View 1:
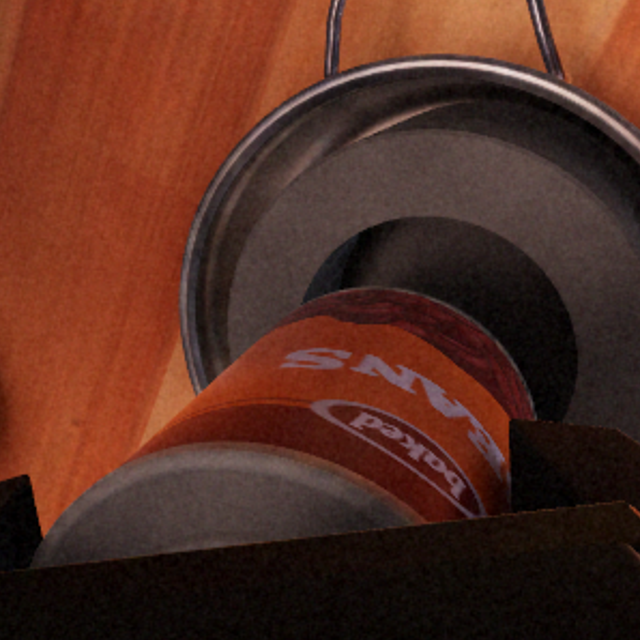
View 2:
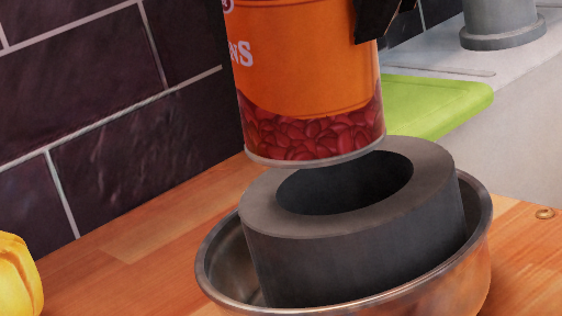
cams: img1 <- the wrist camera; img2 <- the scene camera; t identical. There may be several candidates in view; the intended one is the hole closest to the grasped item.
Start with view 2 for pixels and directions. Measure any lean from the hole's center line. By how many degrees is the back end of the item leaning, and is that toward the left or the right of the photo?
6°, toward the right.
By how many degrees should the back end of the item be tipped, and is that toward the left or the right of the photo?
6°, toward the left.
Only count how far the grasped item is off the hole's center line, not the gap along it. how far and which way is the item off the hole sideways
6 mm left
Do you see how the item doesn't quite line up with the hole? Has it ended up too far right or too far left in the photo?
It's ended up too far left.
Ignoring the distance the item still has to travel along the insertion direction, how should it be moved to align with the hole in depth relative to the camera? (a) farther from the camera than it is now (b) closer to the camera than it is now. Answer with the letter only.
a
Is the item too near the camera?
Yes
